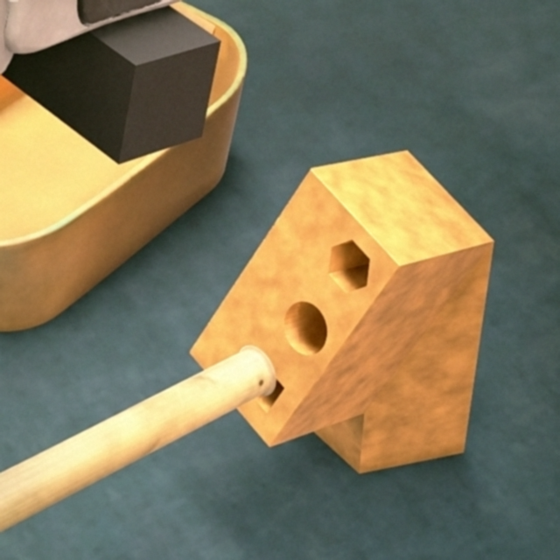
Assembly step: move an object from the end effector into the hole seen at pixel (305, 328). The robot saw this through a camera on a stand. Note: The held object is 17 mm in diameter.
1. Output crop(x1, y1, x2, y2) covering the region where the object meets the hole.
crop(90, 220, 360, 490)
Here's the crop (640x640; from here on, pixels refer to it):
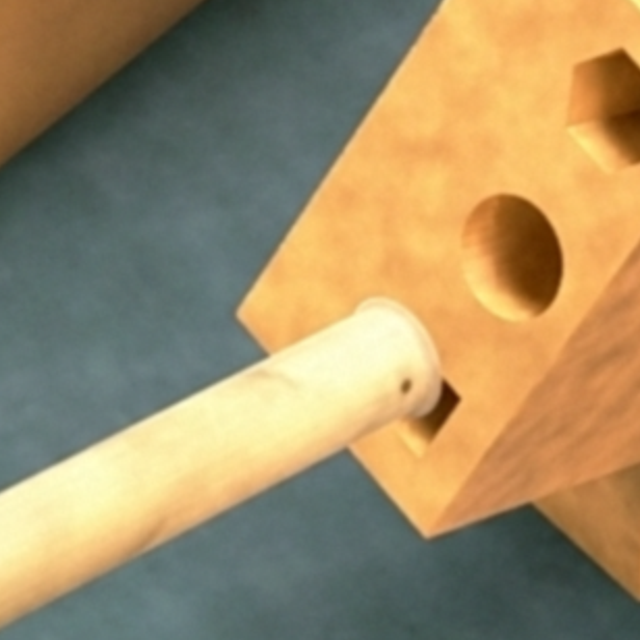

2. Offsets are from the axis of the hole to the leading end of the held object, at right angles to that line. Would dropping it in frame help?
No

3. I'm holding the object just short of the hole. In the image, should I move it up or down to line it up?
up

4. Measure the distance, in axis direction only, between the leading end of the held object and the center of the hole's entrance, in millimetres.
21.6

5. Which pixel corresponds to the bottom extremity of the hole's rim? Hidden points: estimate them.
(530,319)

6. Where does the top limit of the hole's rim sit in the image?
(492,195)

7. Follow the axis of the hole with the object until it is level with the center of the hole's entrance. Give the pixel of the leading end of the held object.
(495,326)

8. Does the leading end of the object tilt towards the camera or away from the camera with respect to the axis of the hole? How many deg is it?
10° towards

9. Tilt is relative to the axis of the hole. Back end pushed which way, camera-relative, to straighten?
Toward the camera.

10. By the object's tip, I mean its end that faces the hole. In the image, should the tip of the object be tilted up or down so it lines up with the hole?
down

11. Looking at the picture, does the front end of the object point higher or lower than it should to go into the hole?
higher

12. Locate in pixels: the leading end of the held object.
(395,357)

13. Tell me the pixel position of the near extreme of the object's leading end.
(435,347)

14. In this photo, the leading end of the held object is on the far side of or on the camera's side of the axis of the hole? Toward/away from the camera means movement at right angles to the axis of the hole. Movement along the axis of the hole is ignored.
far side

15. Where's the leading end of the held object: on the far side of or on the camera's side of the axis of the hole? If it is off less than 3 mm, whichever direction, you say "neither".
far side

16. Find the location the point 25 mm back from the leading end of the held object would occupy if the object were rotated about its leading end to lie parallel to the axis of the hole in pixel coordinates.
(273,394)

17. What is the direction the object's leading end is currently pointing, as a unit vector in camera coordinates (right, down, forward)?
[0.70, -0.33, 0.64]
